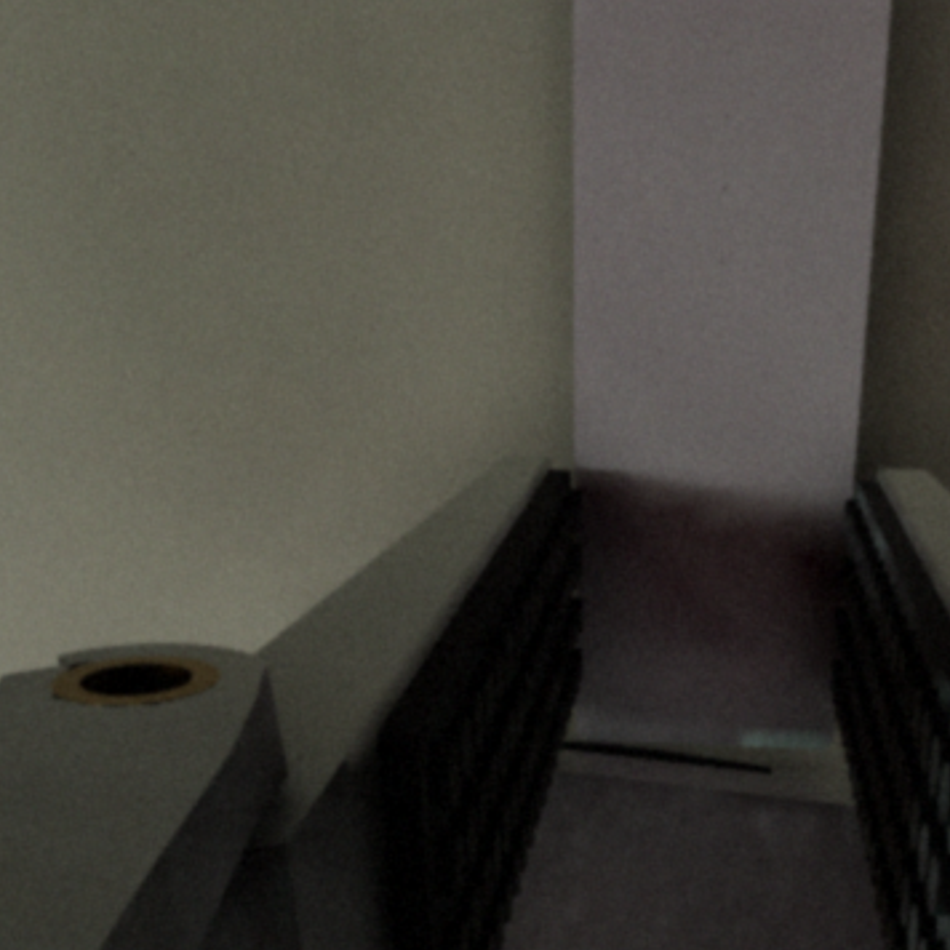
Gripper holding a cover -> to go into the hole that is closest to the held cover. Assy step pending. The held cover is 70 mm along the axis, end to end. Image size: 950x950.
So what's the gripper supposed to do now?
Tilt the cover's back end 5° right, pivoting on its leading end. Shift the cover 0.6 cm left and 0.3 cm towards the camera. Then push it straight in.
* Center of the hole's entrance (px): (638,752)
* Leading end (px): (704,742)
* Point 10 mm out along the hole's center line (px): (648,648)
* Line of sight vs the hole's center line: 76°
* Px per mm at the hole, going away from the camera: 2.5
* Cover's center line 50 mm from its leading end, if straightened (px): (774,156)
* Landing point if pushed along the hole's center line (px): (703,752)
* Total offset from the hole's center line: 0.7 cm
